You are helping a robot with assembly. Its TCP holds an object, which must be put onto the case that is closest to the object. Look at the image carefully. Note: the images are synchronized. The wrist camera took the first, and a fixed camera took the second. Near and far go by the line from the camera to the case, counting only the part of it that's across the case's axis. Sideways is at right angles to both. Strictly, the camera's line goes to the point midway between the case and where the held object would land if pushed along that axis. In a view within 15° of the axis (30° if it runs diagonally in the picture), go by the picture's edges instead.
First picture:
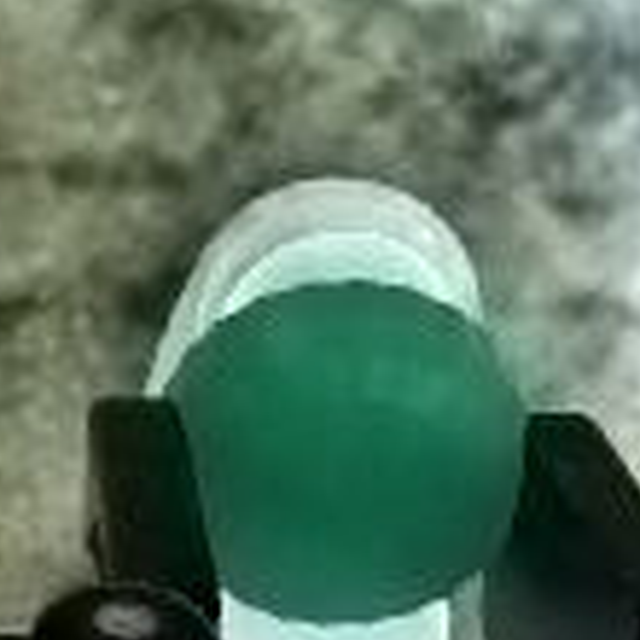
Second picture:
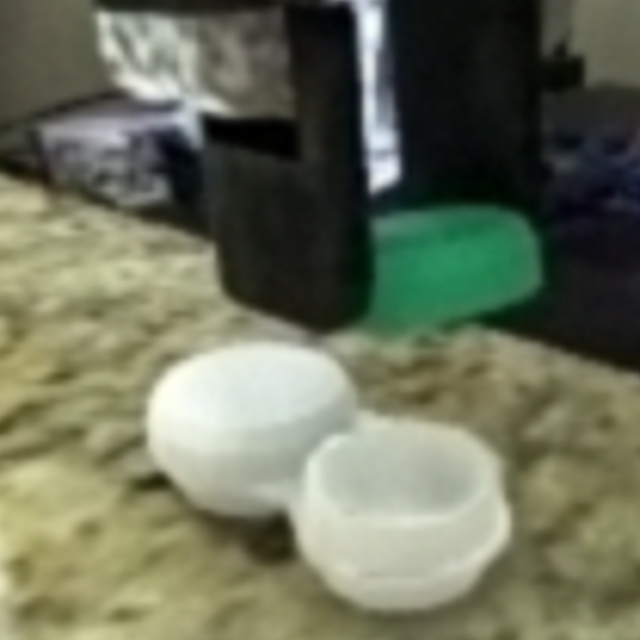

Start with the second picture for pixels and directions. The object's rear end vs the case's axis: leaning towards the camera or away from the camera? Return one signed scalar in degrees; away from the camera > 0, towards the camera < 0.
10

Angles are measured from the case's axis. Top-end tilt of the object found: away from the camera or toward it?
The top end is tilted 10° away from the camera.

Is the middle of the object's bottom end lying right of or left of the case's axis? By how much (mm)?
right, 2.5 mm

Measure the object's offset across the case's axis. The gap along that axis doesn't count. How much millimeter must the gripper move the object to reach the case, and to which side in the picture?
2.5 mm to the left

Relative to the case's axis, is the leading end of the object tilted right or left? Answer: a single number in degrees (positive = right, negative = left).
10
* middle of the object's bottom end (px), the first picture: (337, 434)
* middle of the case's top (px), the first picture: (338, 350)
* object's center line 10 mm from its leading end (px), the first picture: (345, 504)
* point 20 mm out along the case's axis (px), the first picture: (364, 426)
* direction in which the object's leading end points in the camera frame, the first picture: [0.08, -0.60, 0.79]
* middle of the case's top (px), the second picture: (404, 466)
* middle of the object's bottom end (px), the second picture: (424, 298)
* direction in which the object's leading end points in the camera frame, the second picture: [0.14, 0.98, 0.15]
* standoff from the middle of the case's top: 24.0 mm
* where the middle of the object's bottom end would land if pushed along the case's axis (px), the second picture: (422, 460)
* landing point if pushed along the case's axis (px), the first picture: (309, 341)
